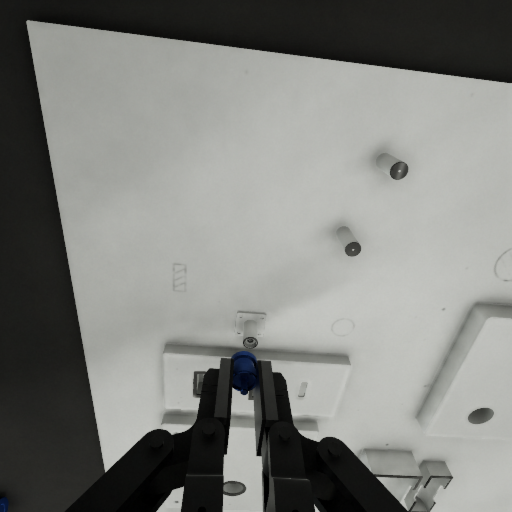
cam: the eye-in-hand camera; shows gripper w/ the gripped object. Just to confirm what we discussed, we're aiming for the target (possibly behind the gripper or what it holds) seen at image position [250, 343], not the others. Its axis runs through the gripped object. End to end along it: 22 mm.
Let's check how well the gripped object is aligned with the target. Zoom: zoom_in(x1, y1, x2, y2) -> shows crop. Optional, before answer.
zoom_in(190, 330, 290, 430)
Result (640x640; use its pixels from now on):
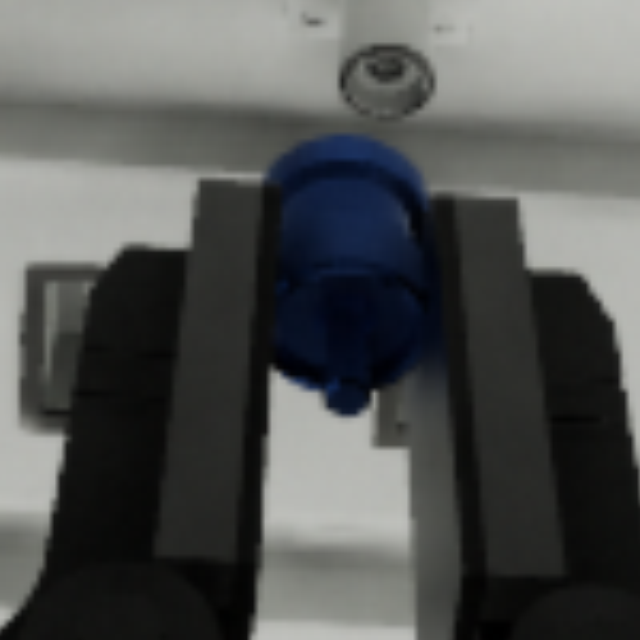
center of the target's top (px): (387, 85)
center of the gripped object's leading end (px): (342, 202)
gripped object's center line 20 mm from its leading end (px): (343, 377)
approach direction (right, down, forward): [-0.02, -0.48, 0.88]
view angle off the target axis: 43 degrees
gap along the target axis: 10 mm
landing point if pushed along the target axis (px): (343, 113)
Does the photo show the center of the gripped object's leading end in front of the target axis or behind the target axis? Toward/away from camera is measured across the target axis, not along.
behind
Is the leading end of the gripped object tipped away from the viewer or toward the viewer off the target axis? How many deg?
away, 7 degrees
